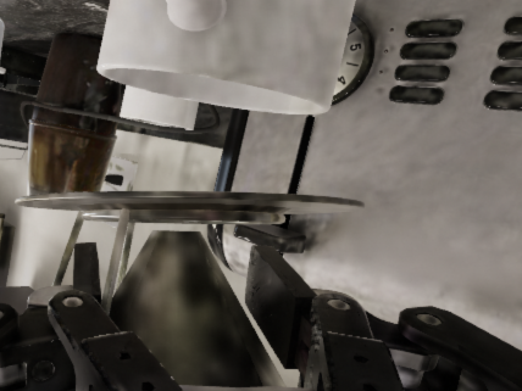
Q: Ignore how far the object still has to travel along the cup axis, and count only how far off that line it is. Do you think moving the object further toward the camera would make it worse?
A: Yes
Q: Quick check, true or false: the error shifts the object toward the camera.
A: True
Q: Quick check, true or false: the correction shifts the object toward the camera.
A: False
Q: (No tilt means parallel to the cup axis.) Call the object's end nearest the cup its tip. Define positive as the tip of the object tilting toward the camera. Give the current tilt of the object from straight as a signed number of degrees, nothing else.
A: -9
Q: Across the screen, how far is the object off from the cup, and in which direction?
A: 1 mm to the left
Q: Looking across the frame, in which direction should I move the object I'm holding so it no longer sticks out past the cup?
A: To the right.
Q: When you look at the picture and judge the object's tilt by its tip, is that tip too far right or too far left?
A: The tip is too far left.
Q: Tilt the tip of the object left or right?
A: Right
